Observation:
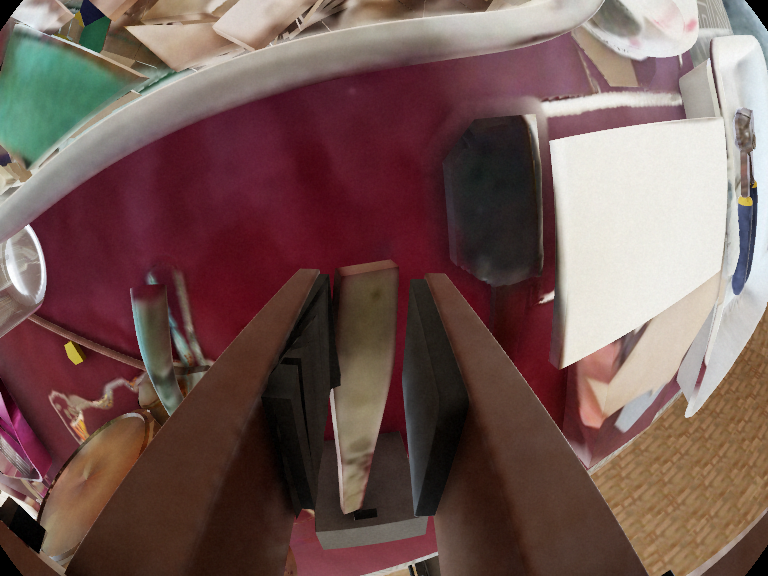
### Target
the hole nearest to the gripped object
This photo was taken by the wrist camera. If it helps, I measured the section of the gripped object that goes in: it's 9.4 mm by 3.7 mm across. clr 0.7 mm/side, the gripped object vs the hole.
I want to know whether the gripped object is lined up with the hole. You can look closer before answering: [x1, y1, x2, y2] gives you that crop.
[300, 450, 400, 550]
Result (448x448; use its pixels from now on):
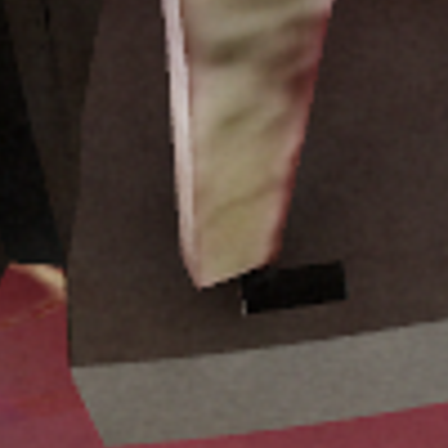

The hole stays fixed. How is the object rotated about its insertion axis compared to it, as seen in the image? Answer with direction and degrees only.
counterclockwise 17 degrees

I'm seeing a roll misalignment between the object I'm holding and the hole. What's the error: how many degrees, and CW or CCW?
17° CCW

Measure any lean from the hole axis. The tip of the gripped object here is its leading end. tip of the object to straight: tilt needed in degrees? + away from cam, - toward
-9°

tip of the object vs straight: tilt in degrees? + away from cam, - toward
+9°

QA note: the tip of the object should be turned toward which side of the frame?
Right

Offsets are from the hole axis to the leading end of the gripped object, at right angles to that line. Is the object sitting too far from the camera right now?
Yes

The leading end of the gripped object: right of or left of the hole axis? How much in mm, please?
6 mm left

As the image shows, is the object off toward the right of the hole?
No
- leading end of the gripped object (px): [230, 260]
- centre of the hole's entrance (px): [293, 287]
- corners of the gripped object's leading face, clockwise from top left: [182, 259], [262, 231], [278, 260], [197, 289]
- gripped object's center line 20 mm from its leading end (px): [234, 180]
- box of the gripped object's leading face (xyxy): [182, 231, 278, 289]
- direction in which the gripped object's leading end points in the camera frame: [-0.10, 0.88, 0.47]
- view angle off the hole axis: 29 degrees
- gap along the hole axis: 5 mm
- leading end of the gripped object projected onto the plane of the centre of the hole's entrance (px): [234, 281]
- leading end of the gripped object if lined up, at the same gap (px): [290, 266]
